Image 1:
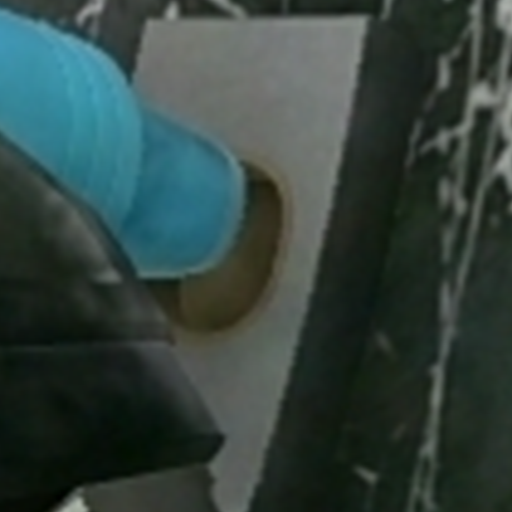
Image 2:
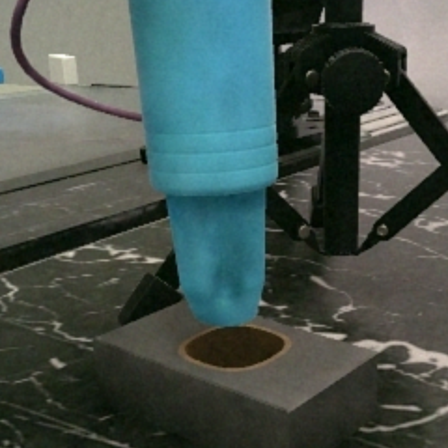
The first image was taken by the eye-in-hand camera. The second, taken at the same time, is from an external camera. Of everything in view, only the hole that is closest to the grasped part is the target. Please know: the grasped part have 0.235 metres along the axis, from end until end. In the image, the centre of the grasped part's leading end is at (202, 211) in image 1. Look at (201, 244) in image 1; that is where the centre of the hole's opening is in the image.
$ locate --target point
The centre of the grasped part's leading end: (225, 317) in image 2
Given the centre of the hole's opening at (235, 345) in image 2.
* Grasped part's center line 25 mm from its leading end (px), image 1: (93, 183)
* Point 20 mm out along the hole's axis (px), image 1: (125, 217)
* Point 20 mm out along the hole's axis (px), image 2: (232, 279)
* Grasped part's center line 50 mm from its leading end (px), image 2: (210, 124)
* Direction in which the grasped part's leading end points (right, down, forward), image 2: [0.04, 0.93, 0.37]
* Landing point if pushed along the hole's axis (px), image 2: (227, 357)
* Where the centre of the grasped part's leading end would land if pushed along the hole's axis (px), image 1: (244, 227)
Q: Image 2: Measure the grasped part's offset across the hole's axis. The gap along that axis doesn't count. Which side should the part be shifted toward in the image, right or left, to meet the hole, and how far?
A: Right, 2.2 mm
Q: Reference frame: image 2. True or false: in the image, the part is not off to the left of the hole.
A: False
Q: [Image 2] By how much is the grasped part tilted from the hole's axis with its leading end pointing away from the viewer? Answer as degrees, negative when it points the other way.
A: -3
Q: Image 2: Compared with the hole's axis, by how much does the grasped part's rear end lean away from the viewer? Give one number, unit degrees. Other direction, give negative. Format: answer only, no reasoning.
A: 3
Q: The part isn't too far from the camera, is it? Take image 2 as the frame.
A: No, it isn't.
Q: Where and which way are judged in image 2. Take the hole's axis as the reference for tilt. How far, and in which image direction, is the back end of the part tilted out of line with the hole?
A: 2° to the left
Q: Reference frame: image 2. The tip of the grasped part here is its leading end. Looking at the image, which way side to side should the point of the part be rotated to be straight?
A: Left
